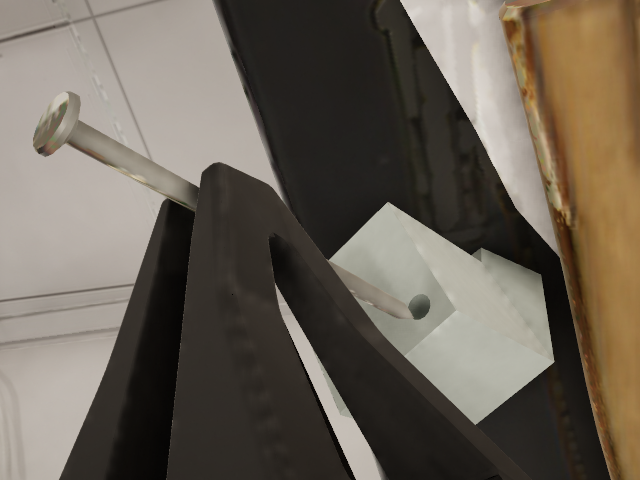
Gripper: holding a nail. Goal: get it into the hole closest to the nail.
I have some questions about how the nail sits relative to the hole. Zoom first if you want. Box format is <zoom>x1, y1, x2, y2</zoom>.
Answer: <zoom>330, 230, 490, 390</zoom>
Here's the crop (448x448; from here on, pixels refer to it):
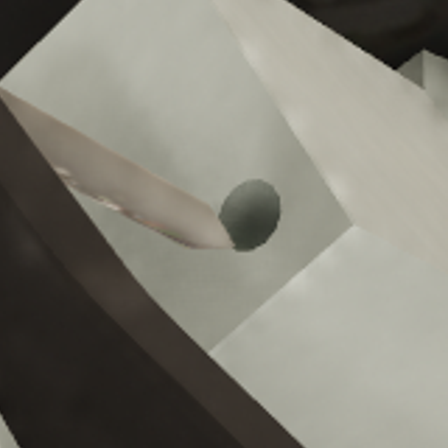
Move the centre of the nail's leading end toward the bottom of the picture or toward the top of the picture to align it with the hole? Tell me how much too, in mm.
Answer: 2.8 mm up
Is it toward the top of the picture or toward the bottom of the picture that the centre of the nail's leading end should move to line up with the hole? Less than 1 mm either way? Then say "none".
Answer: Up
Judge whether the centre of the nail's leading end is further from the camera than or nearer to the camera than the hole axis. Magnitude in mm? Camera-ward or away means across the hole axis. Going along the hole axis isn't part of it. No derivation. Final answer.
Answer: 2.7 mm nearer
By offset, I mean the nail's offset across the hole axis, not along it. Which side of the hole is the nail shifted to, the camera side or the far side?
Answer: The camera side, 2.7 mm.
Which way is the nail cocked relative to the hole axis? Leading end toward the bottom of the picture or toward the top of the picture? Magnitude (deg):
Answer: 2° down
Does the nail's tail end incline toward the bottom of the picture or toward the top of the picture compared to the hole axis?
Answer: Up
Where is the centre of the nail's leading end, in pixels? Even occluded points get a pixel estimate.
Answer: (230, 244)
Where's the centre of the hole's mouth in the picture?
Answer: (249, 215)
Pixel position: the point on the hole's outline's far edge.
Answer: (222, 202)
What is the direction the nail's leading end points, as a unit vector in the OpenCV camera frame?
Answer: [0.66, 0.39, 0.64]
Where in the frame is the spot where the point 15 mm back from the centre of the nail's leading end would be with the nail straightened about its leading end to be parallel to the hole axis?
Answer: (112, 187)
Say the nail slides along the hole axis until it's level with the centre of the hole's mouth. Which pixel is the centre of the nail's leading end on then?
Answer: (257, 257)
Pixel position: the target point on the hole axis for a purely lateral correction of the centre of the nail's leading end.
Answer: (222, 201)
